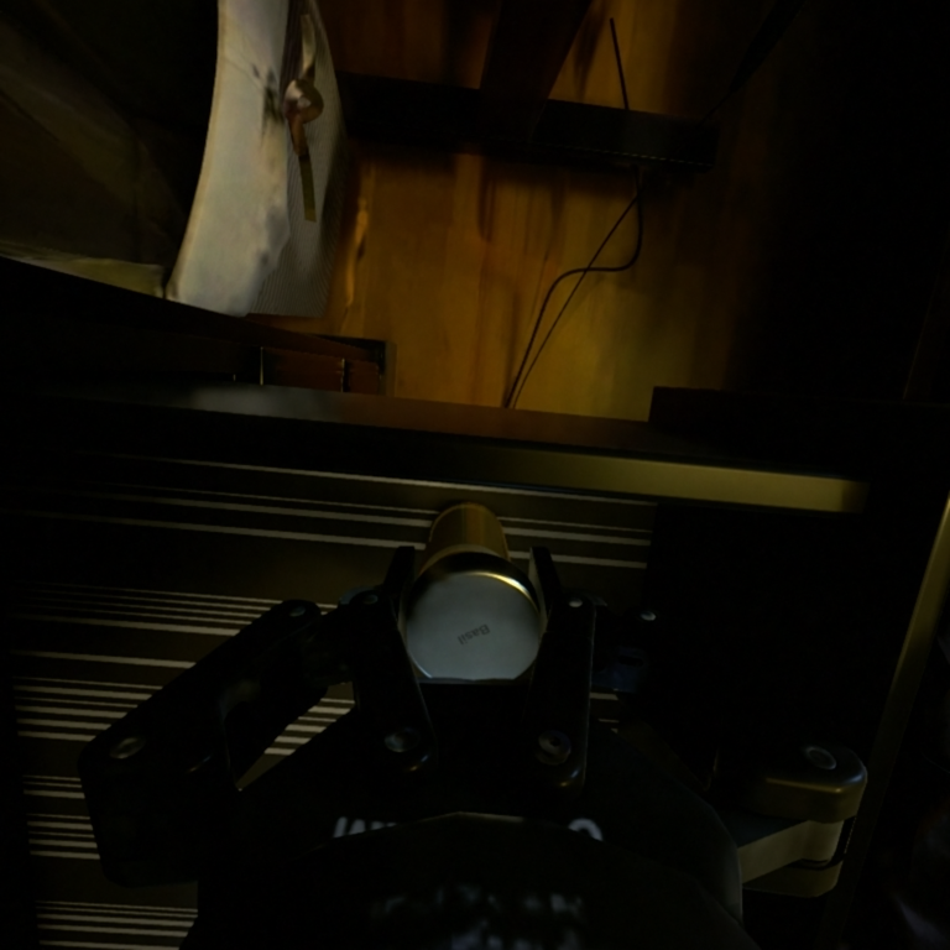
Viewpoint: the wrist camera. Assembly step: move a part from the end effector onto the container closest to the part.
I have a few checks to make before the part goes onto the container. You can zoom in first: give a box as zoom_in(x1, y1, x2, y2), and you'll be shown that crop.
zoom_in(310, 420, 650, 760)
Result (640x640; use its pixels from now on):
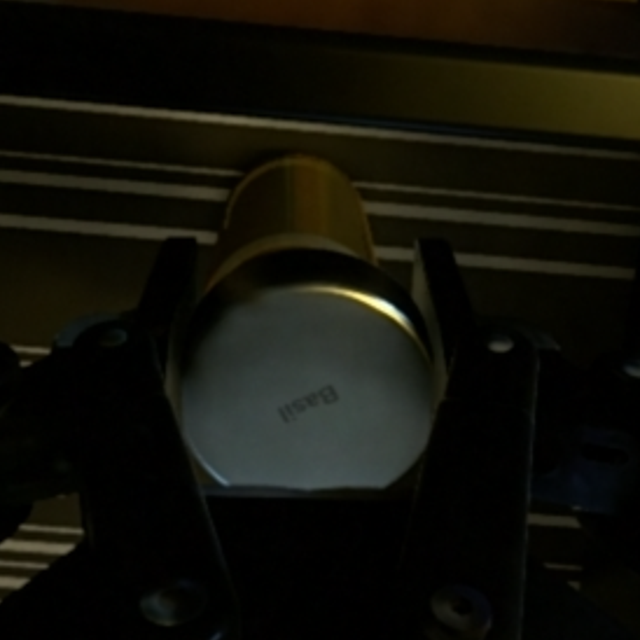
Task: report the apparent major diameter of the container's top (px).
185
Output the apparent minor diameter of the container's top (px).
170
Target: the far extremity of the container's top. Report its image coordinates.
[294, 411]
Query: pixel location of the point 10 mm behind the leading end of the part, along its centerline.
[307, 391]
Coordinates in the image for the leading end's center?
[306, 358]
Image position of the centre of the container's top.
[293, 326]
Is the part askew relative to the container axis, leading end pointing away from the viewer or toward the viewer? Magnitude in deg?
6 degrees toward
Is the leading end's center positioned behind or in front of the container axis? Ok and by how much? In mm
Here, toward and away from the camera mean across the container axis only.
13.7 mm in front
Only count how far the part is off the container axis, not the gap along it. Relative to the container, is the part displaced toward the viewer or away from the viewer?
Toward the viewer
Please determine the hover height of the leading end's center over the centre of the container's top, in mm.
42.0
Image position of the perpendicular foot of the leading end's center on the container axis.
[293, 428]
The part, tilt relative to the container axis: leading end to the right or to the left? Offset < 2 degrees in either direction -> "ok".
ok
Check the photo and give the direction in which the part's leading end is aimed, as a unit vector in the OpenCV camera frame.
[-0.02, -0.30, 0.95]
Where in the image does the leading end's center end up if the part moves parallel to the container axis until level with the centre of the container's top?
[304, 269]
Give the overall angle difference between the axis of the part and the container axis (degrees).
6
